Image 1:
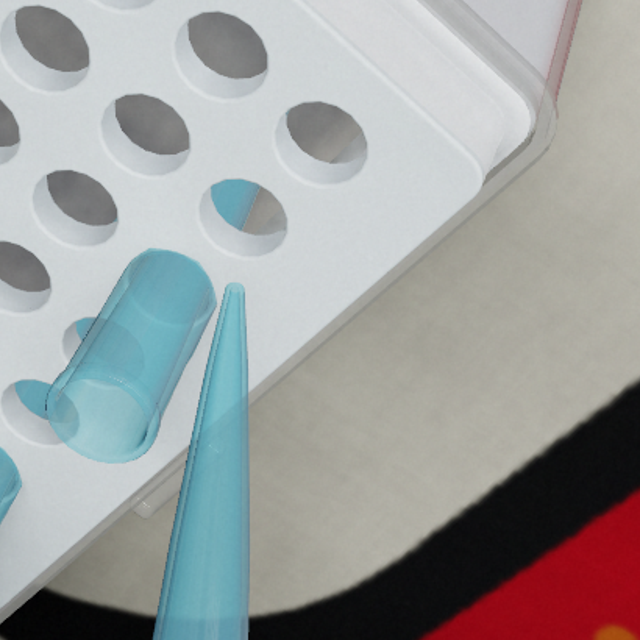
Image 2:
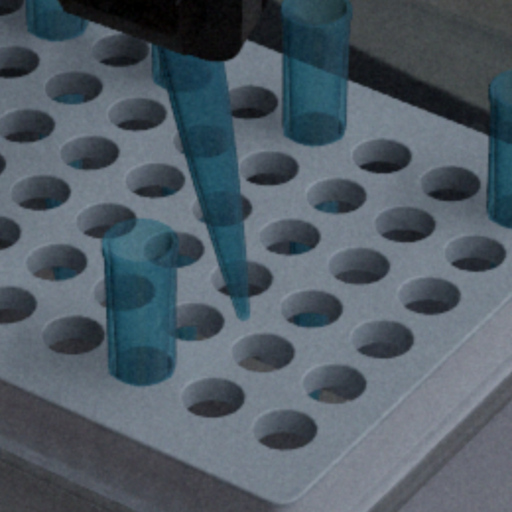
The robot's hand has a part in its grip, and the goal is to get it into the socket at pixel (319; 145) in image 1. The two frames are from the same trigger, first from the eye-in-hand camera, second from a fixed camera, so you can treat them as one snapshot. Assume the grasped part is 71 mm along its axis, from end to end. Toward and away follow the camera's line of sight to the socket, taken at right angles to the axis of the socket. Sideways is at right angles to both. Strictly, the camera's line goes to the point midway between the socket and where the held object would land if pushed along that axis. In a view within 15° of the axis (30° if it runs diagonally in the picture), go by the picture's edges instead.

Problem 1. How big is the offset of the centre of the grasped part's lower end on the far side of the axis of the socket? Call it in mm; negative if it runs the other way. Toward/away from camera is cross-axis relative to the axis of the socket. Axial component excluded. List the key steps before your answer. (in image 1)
Image 1: leading end at (235, 289), socket at (319, 145)
Image 2: leading end at (243, 316), socket at (284, 428)
Let g be the gap along the axis, d the offset away from image 1's camera, and s the offset to the right in image 1
s ≈ -1.1 mm
In image 1 it looks 12.7 mm out along the axis: 0.54 g + 0.84 d + 0.01 s = 12.7
In image 2 it looks 13.2 mm out along the axis: 0.77 g + 0.19 d - 0.61 s = 13.2
Solving: g = 14.9 mm, d = 5.6 mm
Answer: 5.6
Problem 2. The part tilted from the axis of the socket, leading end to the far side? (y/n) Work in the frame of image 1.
no
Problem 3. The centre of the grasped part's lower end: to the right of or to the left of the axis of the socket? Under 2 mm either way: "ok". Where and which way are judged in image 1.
ok
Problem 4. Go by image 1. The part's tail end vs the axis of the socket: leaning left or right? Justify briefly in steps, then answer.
Leading end at (235, 289)
30 mm back along its center line: (205, 594)
If it were straight, that would be at (111, 539)
The difference has a component of 108.4 px right
At about 15.22 px/mm, that's 108.4 / 15.22 = 7.1 mm
Its tail end leans asin(7.1 / 30) = 14° that way, so its leading end points left
Answer: right
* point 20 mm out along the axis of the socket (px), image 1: (255, 278)
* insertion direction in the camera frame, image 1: [0.21, -0.61, 0.76]
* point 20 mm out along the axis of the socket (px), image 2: (285, 296)
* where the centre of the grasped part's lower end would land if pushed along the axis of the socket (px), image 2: (243, 414)
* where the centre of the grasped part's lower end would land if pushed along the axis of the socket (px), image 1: (283, 190)
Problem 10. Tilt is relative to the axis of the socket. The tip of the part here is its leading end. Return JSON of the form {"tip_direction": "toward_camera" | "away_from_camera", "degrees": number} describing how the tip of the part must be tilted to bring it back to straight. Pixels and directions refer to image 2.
{"tip_direction": "toward_camera", "degrees": 12}
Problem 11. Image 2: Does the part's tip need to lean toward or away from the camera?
It needs to lean toward the camera.
